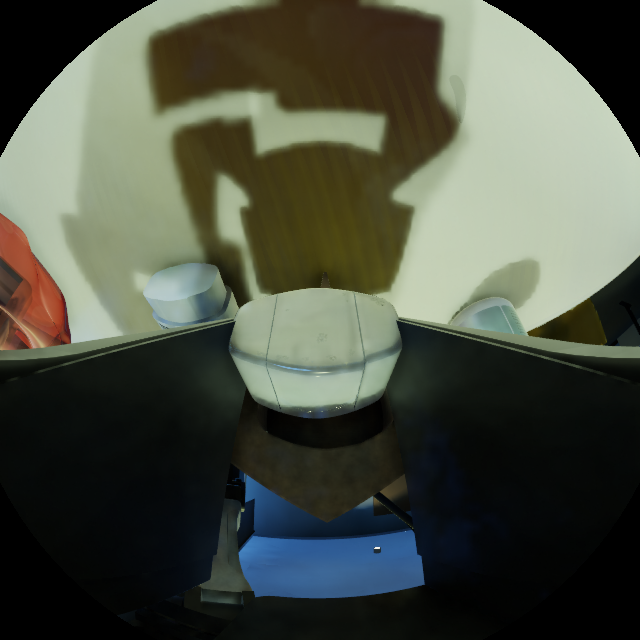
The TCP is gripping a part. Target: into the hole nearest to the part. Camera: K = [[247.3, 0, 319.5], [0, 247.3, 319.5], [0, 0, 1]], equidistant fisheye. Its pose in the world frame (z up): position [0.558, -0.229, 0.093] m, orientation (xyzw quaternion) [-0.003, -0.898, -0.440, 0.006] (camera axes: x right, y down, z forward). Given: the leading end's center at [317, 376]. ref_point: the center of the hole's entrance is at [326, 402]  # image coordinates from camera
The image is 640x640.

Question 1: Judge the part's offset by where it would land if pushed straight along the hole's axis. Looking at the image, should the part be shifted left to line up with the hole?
No
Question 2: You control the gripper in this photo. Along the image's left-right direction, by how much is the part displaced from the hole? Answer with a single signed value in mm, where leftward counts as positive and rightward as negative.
+3.2 mm
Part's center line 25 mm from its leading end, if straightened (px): [315, 334]
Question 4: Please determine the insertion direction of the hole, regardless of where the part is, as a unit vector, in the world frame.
[0.00, 1.00, 0.00]
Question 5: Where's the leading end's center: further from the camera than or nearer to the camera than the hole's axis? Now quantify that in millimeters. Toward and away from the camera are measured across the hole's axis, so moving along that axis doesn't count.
Further, 8.0 mm
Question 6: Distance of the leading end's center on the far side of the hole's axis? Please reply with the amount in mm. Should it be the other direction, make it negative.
8.0
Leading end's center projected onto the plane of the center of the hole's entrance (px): [317, 381]
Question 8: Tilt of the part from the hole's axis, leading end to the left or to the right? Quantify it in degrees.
Right, 0.8°
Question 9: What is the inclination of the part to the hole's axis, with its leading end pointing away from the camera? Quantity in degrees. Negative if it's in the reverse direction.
-6.3
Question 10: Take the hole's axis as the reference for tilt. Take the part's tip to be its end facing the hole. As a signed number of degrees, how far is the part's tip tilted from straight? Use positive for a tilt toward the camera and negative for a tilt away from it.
+6.3°
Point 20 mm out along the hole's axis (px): [327, 378]
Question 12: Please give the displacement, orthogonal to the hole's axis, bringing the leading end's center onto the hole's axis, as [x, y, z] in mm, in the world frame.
[-2.9, 0.0, 8.0]
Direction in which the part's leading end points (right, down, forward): [0.01, 0.70, 0.72]
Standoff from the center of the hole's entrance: 4.1 mm
